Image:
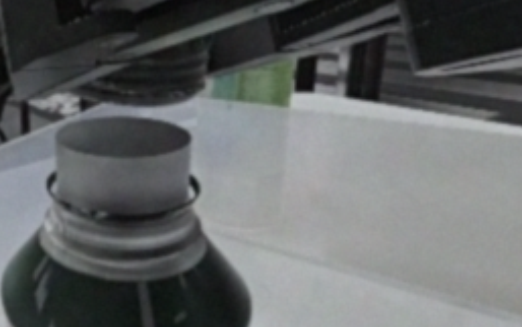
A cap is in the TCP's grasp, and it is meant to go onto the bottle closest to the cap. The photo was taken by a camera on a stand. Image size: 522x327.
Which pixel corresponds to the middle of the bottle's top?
(121, 134)
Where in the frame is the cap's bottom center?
(121, 83)
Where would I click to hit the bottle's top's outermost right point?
(191, 135)
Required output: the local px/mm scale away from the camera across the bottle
1.2
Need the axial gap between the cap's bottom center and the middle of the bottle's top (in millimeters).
13.3 mm
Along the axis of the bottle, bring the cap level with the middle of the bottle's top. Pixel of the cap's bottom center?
(121, 134)
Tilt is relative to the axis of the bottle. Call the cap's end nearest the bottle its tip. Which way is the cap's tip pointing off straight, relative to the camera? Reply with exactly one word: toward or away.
away
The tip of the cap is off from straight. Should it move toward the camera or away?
toward
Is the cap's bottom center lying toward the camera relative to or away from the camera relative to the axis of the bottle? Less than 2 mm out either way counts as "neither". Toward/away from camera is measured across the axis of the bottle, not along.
neither
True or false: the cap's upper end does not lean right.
false
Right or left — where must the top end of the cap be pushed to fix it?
It must be pushed to the left.
